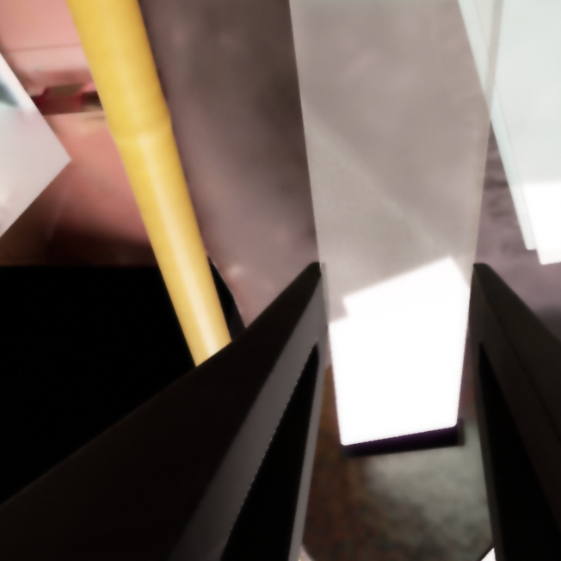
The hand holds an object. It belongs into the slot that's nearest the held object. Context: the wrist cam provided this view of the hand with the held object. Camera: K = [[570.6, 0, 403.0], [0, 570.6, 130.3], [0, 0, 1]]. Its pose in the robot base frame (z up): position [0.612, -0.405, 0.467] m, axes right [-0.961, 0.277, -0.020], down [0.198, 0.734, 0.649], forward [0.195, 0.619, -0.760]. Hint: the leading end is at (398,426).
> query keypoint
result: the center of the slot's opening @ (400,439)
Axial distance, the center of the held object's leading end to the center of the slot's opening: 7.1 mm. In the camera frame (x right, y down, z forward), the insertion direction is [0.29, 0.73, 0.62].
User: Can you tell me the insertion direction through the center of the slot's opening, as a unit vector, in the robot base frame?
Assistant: [-0.02, 1.00, 0.00]
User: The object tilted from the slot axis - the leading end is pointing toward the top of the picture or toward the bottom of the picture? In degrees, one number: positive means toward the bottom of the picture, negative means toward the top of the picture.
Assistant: 5
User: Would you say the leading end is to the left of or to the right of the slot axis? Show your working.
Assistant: Leading end at (398,426), slot at (400,439)
Gap along the axis ≈ 7.1 mm
Pushed straight in, it lands at (406,437)
Its miss has a component of 5.9 px to the right
Scale that way ≈ 3.71 px/mm
Offset = 5.9 / 3.71 = 1.6 mm
=> Right
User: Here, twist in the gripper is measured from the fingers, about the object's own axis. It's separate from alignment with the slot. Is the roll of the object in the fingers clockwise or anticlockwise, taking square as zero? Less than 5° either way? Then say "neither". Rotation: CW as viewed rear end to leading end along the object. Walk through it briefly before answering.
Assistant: Across its leading end, its midline runs from (340,436) to (454,416)
Square in the fingers, that would run from (340,426) to (455,426)
So it's rolled about 10° anticlockwise
=> Anticlockwise
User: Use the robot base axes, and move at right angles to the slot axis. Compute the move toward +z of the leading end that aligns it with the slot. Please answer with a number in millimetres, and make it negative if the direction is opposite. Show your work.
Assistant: Move to the right ≈ -1.6 mm, along [-1.00, -0.02, -0.02]
Move toward the bottom of the picture ≈ 0.2 mm, along [-0.02, 0.00, 1.00]
z: -1.6 × -0.02 + 0.2 × 1.0 = 0.2 mm
=> 0.2
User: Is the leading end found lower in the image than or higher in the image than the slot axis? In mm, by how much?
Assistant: Higher, 0.2 mm
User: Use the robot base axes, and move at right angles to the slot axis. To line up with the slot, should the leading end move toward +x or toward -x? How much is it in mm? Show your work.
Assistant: Move to the right ≈ -1.6 mm, along [-1.00, -0.02, -0.02]
Move toward the bottom of the picture ≈ 0.2 mm, along [-0.02, 0.00, 1.00]
x: -1.6 × -1.0 + 0.2 × -0.02 = 1.6 mm
=> +x, 1.6 mm
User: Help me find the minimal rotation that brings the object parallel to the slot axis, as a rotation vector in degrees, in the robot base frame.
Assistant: [-5, 0, 17]
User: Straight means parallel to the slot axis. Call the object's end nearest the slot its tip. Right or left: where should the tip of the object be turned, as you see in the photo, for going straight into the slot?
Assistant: right
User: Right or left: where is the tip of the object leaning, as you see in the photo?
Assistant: left
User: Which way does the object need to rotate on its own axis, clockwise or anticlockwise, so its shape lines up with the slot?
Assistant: Clockwise
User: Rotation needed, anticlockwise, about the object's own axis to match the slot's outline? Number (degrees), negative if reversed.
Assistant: -11
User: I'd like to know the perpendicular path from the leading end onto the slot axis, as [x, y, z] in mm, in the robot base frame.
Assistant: [1.6, 0.0, 0.2]
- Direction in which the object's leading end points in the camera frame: [-0.01, 0.82, 0.58]
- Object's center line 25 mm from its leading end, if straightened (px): (364,380)
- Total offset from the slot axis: 1.6 mm
